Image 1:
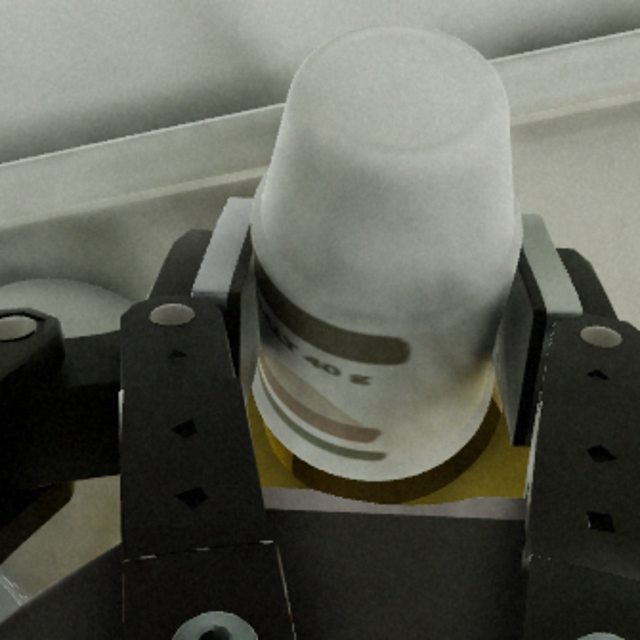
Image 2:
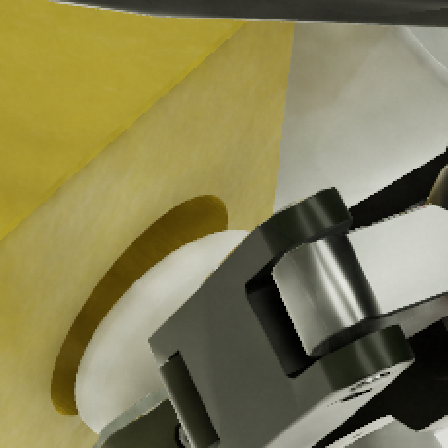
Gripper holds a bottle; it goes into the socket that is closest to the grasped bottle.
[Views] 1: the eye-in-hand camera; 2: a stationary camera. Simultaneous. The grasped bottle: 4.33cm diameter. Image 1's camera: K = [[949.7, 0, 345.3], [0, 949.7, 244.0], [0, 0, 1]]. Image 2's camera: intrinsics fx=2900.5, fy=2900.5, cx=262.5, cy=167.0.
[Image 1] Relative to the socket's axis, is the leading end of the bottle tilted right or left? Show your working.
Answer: Leading end at (371, 369)
50 mm back along its center line: (389, 188)
If it were straight, that would be at (316, 189)
The difference has a component of 70.0 px right
At about 7.24 px/mm, that's 70.0 / 7.24 = 9.7 mm
Its rear end leans asin(9.7 / 50) = 11° that way, so its leading end points left
=> Left
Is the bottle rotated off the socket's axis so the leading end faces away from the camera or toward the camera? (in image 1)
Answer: Away
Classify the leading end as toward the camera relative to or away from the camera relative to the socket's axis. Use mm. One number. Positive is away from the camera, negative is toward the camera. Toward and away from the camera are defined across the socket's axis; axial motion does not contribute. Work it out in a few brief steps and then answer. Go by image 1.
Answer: Image 1: leading end at (371, 369), socket at (380, 388)
Image 2: leading end at (174, 329), socket at (140, 306)
Let g be the gap along the axis, d the offset away from image 1's camera, and s the offset to the right in image 1
s ≈ -0.6 mm
In image 1 it looks 3.8 mm out along the axis: 0.5 g + 0.87 d = 3.8
In image 2 it looks 6.9 mm out along the axis: 0.94 g + 0.27 d - 0.21 s = 6.9
Solving: g = 7.1 mm, d = 0.3 mm
=> 0.3
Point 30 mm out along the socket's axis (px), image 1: (353, 298)
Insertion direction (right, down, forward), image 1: [0.17, 0.60, 0.78]
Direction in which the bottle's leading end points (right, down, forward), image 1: [-0.03, 0.60, 0.80]
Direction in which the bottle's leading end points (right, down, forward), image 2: [-0.64, -0.60, 0.49]
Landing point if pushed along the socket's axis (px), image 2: (142, 305)
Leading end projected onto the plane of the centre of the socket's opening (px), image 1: (377, 388)
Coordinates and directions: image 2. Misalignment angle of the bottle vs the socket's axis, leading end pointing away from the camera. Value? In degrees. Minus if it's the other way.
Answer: 9
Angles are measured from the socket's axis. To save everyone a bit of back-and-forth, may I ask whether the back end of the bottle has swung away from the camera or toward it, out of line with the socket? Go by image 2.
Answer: Toward
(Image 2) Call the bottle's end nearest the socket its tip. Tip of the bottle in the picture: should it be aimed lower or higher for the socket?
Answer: lower
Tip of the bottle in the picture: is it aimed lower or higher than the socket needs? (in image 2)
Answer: higher
